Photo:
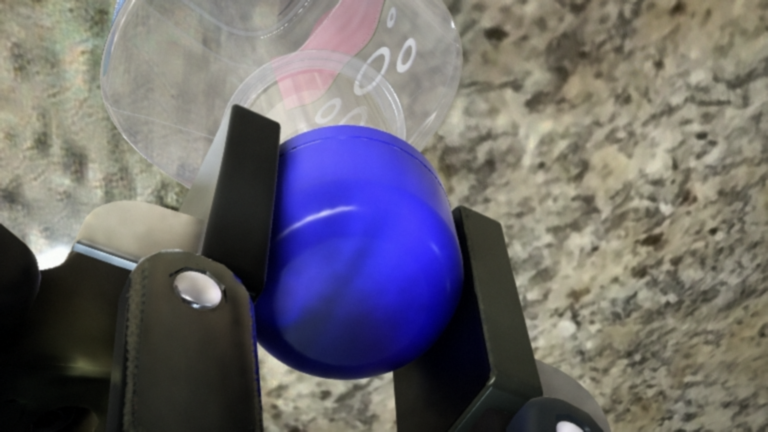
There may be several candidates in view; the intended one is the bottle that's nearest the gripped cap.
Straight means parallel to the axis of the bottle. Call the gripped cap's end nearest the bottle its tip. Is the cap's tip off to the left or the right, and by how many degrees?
The right, 7°
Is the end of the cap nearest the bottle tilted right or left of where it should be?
right
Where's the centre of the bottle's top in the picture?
x=334, y=196
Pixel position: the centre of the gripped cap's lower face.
x=343, y=221
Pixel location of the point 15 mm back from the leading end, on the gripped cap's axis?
x=349, y=278
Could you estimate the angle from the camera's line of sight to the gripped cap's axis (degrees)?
29
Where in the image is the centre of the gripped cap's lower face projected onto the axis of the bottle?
x=343, y=219
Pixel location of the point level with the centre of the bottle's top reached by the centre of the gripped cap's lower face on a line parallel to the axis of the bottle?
x=335, y=199
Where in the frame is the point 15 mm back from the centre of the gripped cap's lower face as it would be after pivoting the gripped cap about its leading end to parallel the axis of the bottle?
x=363, y=276
